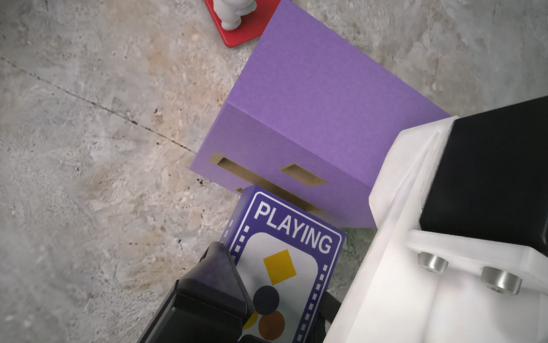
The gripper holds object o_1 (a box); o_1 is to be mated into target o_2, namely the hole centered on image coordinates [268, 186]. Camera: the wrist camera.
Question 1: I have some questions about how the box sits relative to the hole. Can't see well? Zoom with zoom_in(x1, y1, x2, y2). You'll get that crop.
zoom_in(160, 63, 440, 343)
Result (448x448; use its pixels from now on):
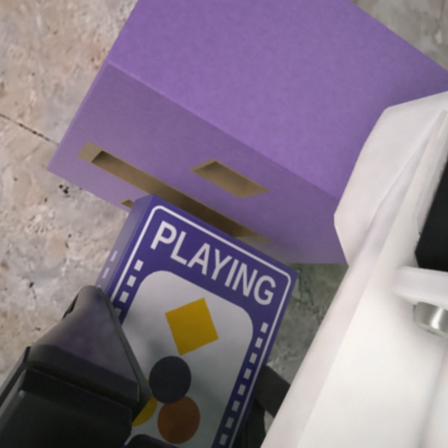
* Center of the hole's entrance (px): (173, 198)
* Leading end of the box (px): (217, 235)
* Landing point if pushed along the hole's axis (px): (223, 219)
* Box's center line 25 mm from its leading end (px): (189, 302)
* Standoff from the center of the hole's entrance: 6.1 mm

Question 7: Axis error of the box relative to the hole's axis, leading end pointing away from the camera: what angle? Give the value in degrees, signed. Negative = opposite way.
0
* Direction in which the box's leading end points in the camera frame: [0.40, -0.87, 0.30]
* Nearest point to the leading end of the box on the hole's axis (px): (166, 213)
